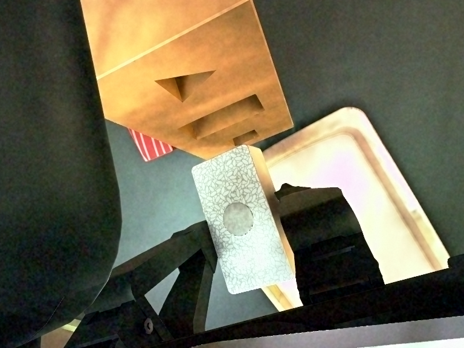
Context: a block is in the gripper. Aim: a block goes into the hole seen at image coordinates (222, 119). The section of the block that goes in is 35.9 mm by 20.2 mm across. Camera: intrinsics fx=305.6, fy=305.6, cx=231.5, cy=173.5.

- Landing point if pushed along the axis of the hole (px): (216, 132)
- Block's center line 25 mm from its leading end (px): (239, 199)
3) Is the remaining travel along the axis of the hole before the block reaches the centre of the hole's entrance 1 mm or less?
No
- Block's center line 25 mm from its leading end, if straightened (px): (239, 199)
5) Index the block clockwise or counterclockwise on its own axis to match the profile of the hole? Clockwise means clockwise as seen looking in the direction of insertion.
Clockwise
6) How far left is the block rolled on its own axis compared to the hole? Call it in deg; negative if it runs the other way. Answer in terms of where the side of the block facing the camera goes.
10
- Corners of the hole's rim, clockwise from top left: (176, 128), (255, 93), (265, 110), (196, 140)
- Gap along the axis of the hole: 15 mm
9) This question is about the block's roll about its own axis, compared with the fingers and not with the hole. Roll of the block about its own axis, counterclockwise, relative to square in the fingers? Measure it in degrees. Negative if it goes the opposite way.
9
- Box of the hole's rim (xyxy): [176, 93, 265, 140]
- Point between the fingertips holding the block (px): (246, 208)
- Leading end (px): (225, 156)
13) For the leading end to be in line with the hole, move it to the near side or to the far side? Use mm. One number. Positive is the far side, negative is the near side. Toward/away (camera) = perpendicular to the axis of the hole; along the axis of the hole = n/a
-16
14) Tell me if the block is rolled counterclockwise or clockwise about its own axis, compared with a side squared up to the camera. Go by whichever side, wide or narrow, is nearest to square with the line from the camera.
Counterclockwise
